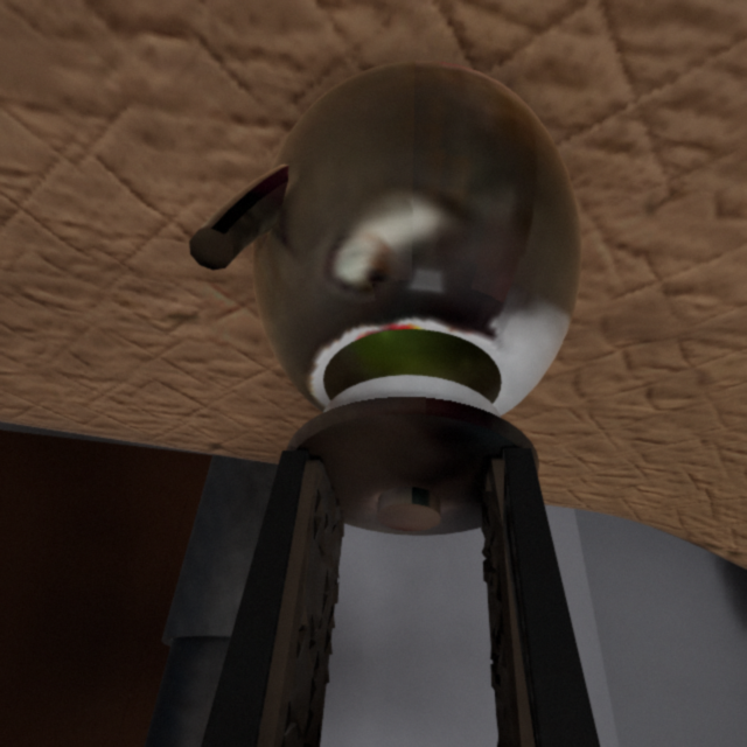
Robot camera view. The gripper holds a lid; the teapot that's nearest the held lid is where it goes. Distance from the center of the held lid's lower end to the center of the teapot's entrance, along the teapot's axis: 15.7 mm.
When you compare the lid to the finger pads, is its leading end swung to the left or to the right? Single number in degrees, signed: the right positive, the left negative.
0
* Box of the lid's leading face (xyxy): [320, 375, 503, 477]
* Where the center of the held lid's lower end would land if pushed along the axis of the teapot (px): (411, 369)
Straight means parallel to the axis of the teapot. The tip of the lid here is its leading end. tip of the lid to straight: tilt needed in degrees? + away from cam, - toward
-4°
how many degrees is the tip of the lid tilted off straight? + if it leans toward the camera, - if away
-4°
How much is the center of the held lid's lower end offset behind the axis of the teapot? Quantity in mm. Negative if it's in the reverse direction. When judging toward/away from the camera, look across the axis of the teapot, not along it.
-6.8
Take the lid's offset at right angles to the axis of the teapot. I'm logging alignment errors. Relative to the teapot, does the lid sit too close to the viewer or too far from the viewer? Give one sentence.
It sits too close to the viewer.
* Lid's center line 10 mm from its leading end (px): (409, 479)
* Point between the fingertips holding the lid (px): (408, 492)
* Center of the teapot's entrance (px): (411, 387)
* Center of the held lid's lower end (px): (410, 433)
